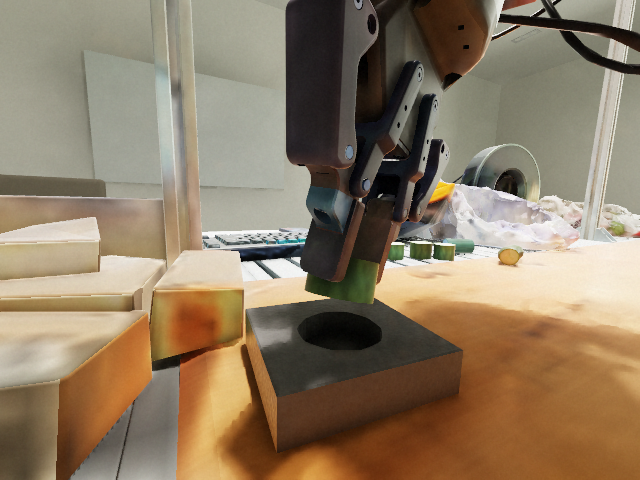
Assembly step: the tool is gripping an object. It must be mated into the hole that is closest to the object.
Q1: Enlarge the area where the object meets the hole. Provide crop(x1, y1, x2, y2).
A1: crop(250, 220, 400, 370)
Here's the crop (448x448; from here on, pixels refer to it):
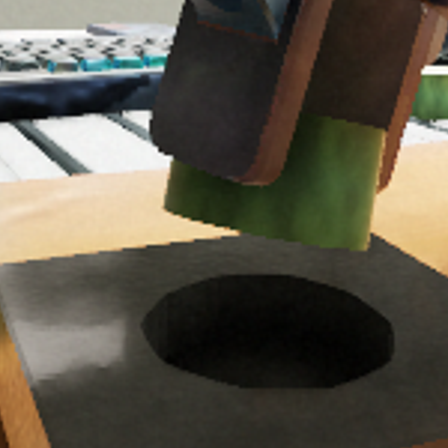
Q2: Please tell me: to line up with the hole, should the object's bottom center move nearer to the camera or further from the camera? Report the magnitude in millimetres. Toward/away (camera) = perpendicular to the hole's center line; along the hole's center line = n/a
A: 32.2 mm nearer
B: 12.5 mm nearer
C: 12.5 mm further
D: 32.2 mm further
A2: B
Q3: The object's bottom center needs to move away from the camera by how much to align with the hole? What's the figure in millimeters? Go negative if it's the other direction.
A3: -12.5
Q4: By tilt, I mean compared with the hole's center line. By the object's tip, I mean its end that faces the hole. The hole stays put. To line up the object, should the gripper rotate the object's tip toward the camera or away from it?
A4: Rotate the tip 14° away from the camera.
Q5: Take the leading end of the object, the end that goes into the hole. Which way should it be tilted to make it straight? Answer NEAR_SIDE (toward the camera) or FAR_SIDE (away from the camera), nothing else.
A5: FAR_SIDE
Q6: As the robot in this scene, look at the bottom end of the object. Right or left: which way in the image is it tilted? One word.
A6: left
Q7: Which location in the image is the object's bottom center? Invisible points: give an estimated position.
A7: x=265, y=226
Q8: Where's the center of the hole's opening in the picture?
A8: x=268, y=323
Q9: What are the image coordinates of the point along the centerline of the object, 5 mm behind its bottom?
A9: x=270, y=198
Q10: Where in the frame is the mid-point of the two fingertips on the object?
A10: x=271, y=178
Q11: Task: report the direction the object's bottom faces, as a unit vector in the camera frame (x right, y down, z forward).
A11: [-0.18, 0.98, -0.10]
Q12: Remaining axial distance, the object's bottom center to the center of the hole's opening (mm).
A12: 11.8 mm
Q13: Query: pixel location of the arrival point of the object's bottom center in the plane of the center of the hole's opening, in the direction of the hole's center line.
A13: x=263, y=290
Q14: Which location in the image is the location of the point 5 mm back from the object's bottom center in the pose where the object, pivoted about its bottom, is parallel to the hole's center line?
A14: x=266, y=199
